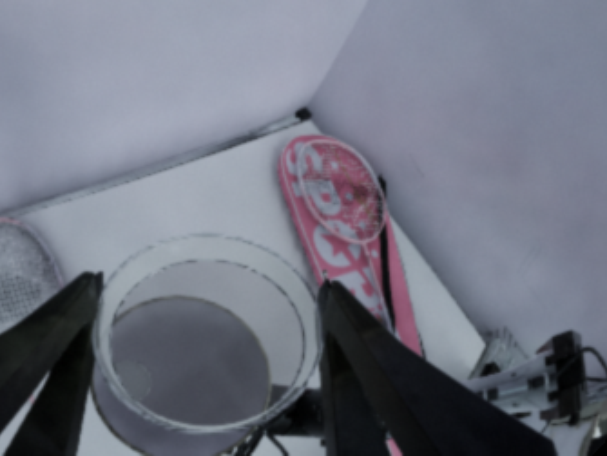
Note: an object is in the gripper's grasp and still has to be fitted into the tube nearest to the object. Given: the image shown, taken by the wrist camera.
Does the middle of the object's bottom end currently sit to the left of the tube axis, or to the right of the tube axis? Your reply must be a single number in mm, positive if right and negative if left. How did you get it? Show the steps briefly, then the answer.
Leading end at [207, 337], tube at [184, 379]
Gap along the axis ≈ 19.5 mm
Pushed straight in, it lands at [193, 344]
Its miss has a component of 8.6 px right
Scale that way ≈ 2.81 px/mm
Offset = 8.6 / 2.81 = 3.1 mm
=> 3.1
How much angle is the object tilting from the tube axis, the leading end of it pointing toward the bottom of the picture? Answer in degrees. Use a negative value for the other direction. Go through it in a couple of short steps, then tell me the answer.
Leading end at [207, 337]
10 mm back along its center line: [207, 325]
If it were straight, that would be at [215, 333]
The difference has a component of 6.9 px toward the top of the picture
At about 3.24 px/mm, that's 6.9 / 3.24 = 2.1 mm
Its rear end leans asin(2.1 / 10) = 12° that way, so its leading end points toward the bottom of the picture
=> 12
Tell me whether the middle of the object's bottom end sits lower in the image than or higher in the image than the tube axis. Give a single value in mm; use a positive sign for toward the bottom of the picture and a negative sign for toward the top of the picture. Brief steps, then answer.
Leading end at [207, 337], tube at [184, 379]
Gap along the axis ≈ 19.5 mm
Pushed straight in, it lands at [193, 344]
Its miss has a component of 35.2 px toward the top of the picture
Scale that way ≈ 2.61 px/mm
Offset = 35.2 / 2.61 = 13.5 mm
=> -13.5
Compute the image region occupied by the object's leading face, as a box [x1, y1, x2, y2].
[109, 259, 305, 430]
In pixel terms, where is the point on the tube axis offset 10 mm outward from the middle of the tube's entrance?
[190, 378]
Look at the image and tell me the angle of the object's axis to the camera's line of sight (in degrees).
21°
